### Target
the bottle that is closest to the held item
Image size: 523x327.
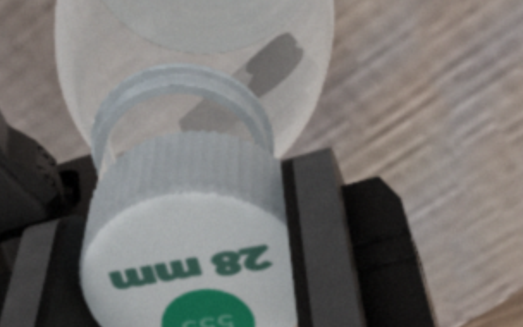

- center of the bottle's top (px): (176, 203)
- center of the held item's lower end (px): (199, 221)
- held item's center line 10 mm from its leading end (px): (196, 269)
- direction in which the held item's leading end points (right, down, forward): [0.02, -0.44, 0.90]
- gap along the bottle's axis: 15.4 mm
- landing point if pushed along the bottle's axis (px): (203, 160)

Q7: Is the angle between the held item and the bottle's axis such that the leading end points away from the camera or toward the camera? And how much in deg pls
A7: 0 degrees

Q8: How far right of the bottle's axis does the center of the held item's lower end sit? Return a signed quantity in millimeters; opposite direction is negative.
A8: 3.6

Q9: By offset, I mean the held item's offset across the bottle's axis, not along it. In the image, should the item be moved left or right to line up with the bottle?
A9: Left

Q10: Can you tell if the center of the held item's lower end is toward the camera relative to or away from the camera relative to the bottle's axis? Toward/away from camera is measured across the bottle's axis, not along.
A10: toward

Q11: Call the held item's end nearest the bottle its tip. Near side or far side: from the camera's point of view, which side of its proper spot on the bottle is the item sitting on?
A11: Near side
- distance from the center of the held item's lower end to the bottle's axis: 9.3 mm
